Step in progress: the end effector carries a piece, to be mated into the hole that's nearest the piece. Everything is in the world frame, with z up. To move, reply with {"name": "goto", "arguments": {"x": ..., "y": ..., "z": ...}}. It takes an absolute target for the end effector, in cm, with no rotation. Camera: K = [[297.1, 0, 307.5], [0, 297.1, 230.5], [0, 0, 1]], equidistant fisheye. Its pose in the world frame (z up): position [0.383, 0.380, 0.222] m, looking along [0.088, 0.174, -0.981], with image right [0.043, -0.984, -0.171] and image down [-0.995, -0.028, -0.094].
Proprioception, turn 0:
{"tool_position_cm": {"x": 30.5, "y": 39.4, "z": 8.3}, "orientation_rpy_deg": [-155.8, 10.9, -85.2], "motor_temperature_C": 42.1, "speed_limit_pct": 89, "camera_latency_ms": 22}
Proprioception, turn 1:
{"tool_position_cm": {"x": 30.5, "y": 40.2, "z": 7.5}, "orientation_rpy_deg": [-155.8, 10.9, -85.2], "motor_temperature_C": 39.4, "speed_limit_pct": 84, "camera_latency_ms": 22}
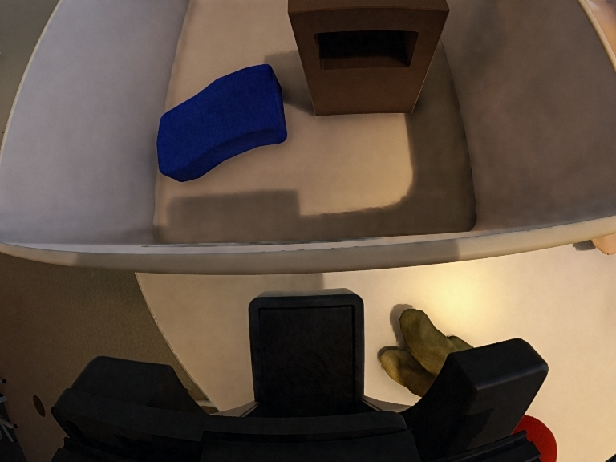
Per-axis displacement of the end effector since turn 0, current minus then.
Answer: {"x": 0.0, "y": 0.8, "z": -0.8}
